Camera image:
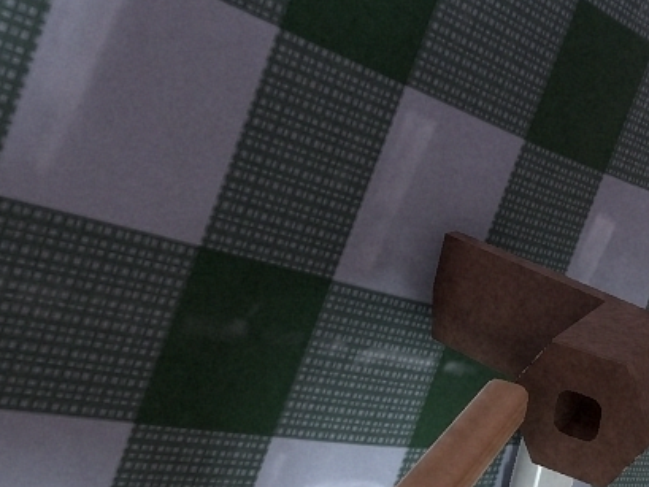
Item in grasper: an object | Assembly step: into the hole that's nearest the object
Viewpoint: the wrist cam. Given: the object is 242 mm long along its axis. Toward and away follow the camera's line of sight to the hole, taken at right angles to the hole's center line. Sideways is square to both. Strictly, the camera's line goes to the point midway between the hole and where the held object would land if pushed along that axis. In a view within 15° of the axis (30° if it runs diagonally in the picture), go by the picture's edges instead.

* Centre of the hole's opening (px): (577, 415)
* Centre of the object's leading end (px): (508, 398)
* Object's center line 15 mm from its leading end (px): (471, 443)
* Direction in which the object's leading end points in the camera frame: [0.39, -0.30, 0.87]
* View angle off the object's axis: 29 degrees
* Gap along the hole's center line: 5.6 mm
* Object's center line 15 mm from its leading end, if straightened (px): (455, 437)
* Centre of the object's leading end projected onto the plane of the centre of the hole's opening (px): (525, 385)
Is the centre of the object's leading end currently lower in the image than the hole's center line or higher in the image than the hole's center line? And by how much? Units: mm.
7.7 mm higher
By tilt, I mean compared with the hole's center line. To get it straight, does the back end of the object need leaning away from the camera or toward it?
Away from the camera
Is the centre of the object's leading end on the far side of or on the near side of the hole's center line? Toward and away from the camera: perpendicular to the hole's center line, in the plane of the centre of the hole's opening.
Far side
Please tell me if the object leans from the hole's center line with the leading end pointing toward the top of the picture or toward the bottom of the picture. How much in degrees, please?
7 degrees up
